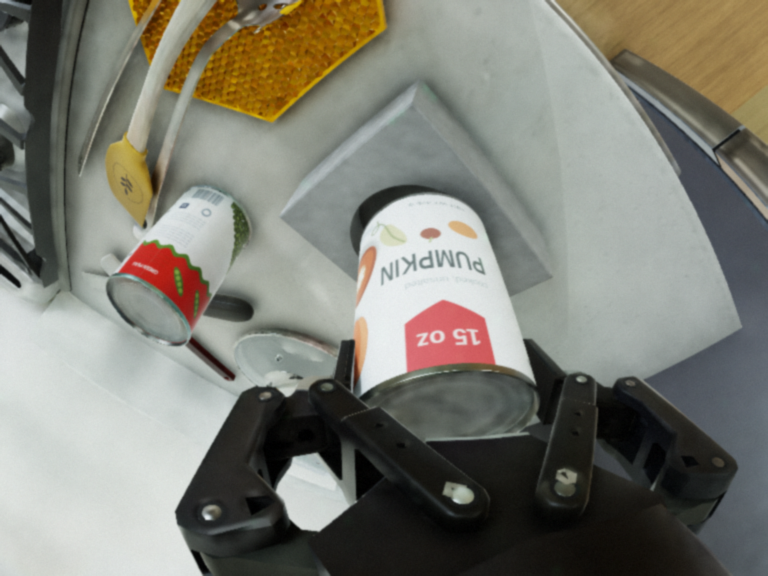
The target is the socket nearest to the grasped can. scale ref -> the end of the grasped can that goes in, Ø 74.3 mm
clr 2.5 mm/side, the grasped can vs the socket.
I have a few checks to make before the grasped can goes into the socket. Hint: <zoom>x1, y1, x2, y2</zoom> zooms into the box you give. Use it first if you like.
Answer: <zoom>298, 106, 768, 576</zoom>
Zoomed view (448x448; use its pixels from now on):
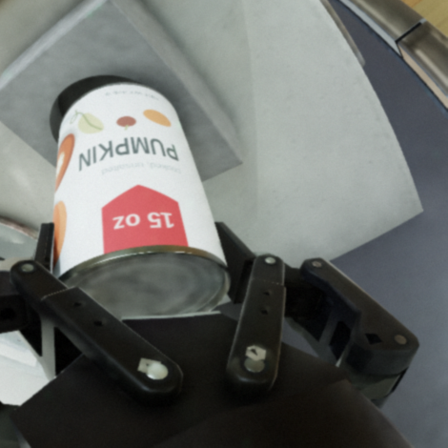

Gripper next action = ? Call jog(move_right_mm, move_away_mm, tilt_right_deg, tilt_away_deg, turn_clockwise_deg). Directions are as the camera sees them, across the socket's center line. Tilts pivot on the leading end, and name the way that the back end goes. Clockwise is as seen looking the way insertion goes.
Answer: jog(-7.0, 5.0, -10, 4, 0)

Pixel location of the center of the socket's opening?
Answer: (109, 128)

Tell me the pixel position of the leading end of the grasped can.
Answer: (119, 134)

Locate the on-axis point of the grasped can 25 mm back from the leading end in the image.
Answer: (123, 161)

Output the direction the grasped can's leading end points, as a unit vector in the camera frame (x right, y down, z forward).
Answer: [-0.01, -0.68, 0.74]

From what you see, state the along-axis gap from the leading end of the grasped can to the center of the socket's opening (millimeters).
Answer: 10.8

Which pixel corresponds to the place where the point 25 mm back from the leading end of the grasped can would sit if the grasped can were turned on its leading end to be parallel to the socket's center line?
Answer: (115, 162)

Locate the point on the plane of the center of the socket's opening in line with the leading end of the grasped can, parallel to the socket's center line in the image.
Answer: (121, 123)

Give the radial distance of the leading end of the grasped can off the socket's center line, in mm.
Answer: 8.7
